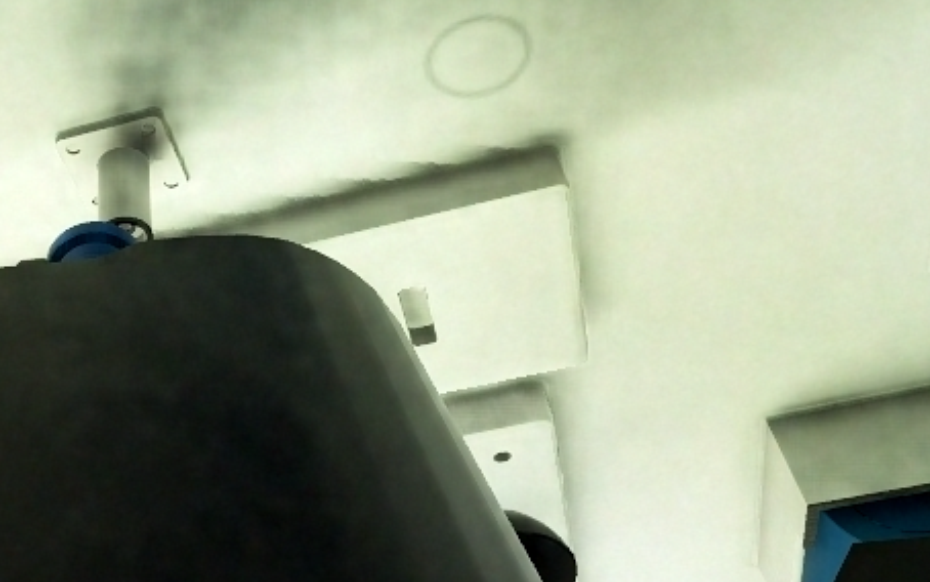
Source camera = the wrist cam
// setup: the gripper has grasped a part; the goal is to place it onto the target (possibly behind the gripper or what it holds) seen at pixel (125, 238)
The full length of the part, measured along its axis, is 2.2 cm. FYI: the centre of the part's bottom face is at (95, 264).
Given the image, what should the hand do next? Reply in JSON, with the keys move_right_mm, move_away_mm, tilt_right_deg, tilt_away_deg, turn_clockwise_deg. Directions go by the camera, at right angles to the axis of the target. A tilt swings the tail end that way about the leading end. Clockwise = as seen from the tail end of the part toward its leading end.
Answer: {"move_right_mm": 4.4, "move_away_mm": -0.1, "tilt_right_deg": 1, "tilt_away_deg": 20, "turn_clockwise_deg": 0}
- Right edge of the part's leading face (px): (146, 263)
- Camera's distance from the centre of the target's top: 17.9 cm
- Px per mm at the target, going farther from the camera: 4.5
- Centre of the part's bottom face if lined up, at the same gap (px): (125, 263)
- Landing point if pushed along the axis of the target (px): (95, 239)
